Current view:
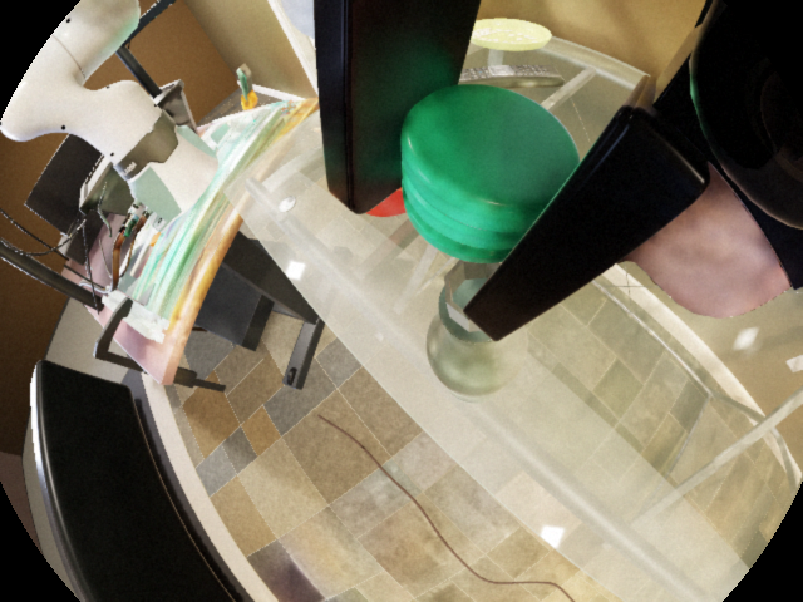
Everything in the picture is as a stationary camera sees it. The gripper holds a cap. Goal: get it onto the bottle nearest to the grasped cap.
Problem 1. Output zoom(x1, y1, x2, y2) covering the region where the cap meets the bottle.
zoom(360, 70, 650, 360)
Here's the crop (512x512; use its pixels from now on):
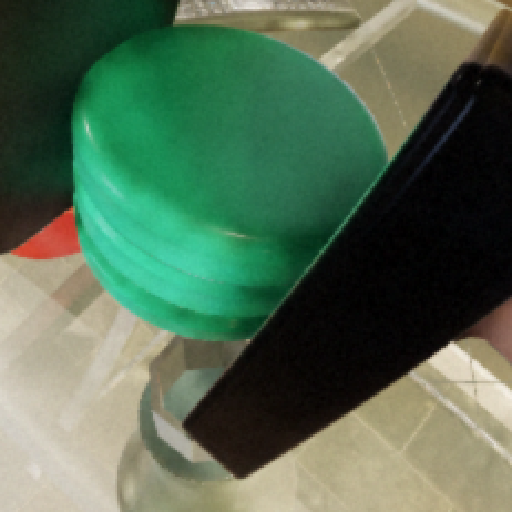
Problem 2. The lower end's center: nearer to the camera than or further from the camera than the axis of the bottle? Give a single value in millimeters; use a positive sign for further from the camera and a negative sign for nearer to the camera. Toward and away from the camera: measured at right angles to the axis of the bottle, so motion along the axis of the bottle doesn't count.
0.1
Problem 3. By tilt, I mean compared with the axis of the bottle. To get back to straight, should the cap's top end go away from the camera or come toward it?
Away
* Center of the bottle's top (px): (210, 380)
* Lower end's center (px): (206, 223)
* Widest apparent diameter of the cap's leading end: 258 px
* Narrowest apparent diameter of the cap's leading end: 205 px
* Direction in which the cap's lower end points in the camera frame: [0.03, 0.25, 0.97]
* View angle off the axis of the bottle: 24.6°
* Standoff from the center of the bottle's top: 36.6 mm
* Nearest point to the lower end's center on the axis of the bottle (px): (209, 224)
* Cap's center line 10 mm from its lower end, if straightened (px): (202, 146)
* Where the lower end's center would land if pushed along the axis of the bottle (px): (208, 380)
